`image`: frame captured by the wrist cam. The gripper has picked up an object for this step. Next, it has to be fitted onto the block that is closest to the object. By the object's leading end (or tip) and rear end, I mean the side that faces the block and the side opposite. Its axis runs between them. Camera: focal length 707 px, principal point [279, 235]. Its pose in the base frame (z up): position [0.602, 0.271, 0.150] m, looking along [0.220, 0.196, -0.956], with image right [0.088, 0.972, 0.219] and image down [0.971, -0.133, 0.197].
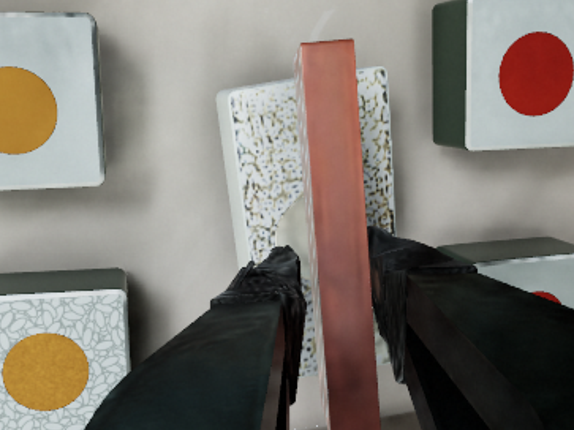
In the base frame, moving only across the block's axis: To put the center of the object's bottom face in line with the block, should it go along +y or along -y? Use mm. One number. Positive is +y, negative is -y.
1

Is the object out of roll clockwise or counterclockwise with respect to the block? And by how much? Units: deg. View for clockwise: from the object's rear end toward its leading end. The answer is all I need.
clockwise, 1°

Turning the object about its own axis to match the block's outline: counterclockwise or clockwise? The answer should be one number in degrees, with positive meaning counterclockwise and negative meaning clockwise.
1

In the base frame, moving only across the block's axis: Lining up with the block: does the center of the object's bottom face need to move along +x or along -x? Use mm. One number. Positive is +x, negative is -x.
2

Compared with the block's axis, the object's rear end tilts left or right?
left

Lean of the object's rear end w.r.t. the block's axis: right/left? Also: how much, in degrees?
left, 11°

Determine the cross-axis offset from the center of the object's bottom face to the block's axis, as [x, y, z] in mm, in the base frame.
[2.1, 1.3, 0.0]

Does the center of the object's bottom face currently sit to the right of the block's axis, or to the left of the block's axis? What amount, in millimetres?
left, 2 mm

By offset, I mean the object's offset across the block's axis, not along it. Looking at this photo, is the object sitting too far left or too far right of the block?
It's sitting too far left.

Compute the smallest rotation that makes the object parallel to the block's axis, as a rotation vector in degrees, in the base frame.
[-10, 5, 0]

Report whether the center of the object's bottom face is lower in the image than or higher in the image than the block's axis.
higher

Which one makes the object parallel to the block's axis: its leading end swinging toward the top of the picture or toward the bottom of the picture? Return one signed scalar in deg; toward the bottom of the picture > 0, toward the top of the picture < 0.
-4

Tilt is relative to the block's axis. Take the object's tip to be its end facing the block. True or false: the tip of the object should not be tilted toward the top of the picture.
False
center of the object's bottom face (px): [328, 232]
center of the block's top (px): [322, 231]
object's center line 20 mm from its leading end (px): [339, 245]
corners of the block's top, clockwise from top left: [226, 82], [390, 67], [405, 360], [257, 386]
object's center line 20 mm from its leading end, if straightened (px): [358, 252]
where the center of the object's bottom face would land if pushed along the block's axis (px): [316, 223]
